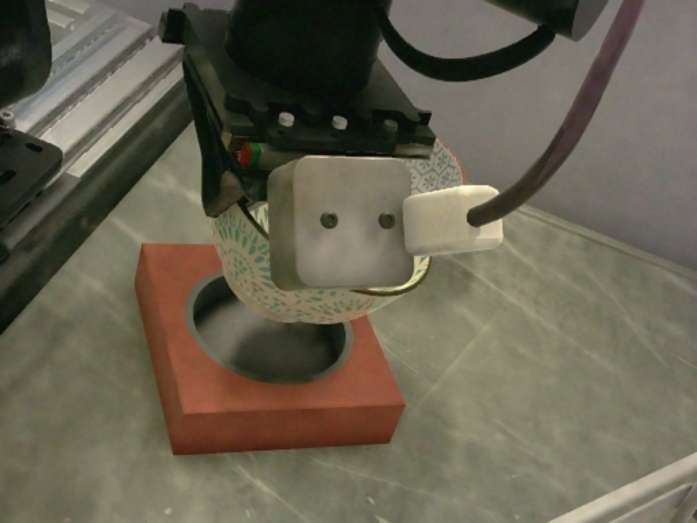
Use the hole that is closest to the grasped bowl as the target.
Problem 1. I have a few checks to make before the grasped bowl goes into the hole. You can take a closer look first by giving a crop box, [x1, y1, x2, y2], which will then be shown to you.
[140, 190, 420, 470]
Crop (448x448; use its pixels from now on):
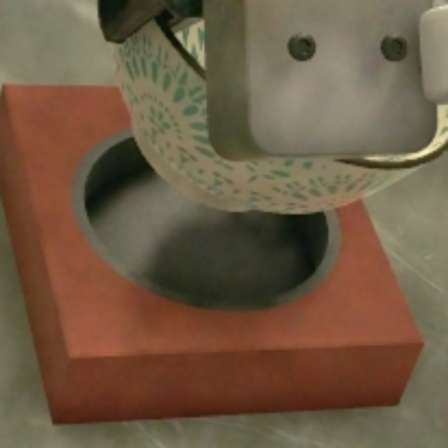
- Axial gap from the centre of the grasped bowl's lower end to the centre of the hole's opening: 21 mm
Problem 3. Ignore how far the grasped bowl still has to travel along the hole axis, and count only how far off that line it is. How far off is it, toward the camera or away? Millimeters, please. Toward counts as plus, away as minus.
-5 mm
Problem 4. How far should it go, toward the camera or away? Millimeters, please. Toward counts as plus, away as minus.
+5 mm
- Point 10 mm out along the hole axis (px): [214, 188]
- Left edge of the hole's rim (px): [87, 176]
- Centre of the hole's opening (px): [208, 211]
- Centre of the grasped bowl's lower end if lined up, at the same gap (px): [222, 162]
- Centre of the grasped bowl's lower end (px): [204, 146]
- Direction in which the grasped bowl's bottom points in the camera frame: [-0.53, 0.65, 0.55]
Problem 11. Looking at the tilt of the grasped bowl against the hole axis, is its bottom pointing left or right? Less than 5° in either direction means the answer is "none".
Left
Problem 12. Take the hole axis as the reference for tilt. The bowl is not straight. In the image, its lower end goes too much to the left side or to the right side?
left
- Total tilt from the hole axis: 17°
